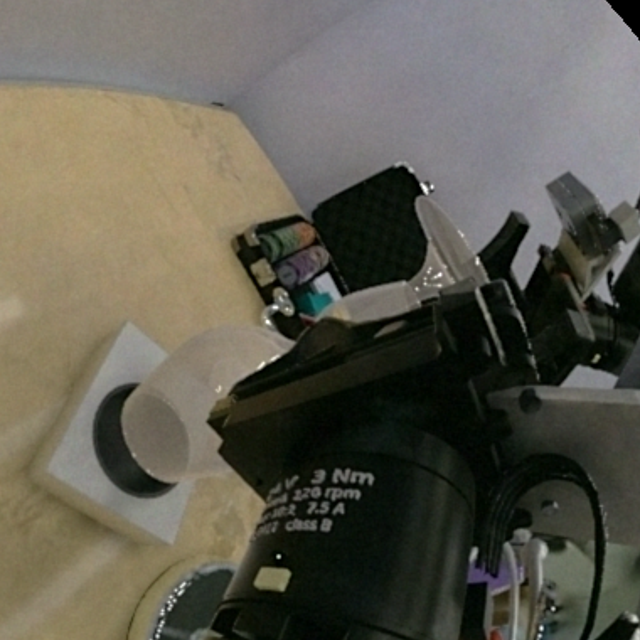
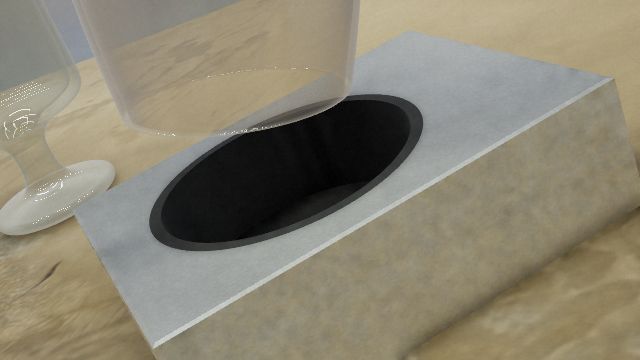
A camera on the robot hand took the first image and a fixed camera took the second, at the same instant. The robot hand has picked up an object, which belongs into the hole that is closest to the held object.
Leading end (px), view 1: (159, 435)
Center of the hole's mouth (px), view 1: (144, 439)
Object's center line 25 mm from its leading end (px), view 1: (188, 419)
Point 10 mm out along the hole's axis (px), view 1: (153, 436)
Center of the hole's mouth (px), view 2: (283, 164)
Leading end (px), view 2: (238, 100)
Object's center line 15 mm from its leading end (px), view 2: (229, 45)
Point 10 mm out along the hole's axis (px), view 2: (269, 133)
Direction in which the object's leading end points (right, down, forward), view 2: [0.12, 0.93, 0.35]
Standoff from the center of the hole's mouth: 21.8 mm
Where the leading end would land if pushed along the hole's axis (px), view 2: (268, 169)
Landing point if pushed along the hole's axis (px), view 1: (139, 442)
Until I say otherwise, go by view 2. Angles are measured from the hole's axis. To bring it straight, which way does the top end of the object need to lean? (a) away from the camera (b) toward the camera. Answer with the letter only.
b
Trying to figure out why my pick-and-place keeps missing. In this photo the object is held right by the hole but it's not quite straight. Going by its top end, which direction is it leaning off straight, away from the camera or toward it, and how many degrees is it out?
Away from the camera, 2°
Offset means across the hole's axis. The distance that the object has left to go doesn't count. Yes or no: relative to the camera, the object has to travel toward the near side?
Yes
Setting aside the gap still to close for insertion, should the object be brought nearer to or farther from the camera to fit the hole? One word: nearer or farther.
nearer
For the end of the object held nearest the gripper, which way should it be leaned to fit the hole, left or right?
left
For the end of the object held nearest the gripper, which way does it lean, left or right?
right
